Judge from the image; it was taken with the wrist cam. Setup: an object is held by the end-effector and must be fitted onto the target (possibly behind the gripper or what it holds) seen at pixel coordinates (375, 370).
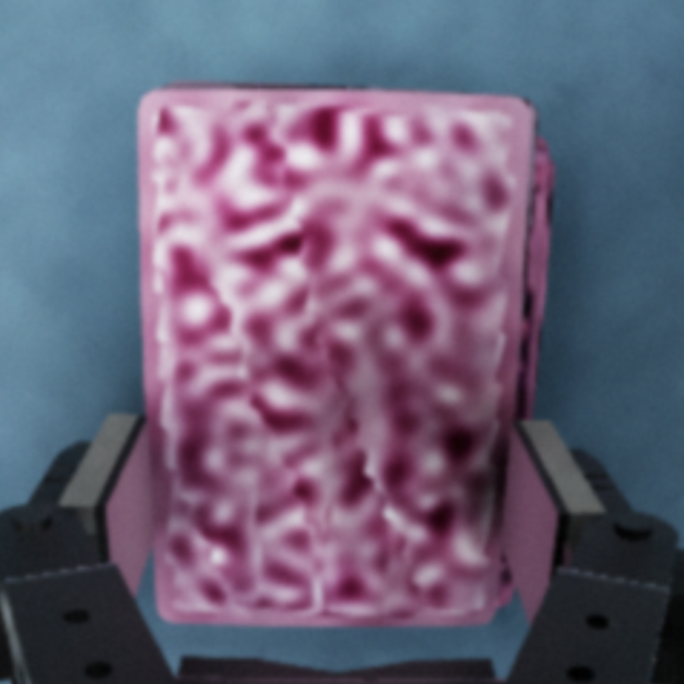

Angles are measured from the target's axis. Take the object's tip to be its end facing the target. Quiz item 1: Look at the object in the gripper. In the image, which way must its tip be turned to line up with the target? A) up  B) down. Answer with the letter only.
B
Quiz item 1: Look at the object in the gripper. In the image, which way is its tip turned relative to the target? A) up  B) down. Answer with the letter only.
A
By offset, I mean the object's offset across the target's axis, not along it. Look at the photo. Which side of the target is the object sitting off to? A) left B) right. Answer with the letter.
A
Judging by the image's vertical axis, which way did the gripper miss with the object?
Up
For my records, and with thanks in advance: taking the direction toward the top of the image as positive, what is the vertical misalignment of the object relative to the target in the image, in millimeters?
+3 mm
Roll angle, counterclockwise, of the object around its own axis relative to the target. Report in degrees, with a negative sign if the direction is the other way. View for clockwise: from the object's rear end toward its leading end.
1
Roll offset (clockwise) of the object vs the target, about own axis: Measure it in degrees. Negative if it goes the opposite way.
-1
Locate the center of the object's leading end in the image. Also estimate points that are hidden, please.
(336, 367)
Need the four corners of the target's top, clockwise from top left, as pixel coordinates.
(225, 112), (551, 134), (512, 609), (203, 594)
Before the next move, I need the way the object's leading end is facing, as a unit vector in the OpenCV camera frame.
[-0.02, -0.24, 0.97]
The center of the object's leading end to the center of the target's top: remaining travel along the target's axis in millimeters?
Unclear from nearly end-on: about 4 to 22 mm. A look from the side would settle it.
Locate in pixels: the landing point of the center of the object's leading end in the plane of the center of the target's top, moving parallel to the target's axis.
(335, 355)
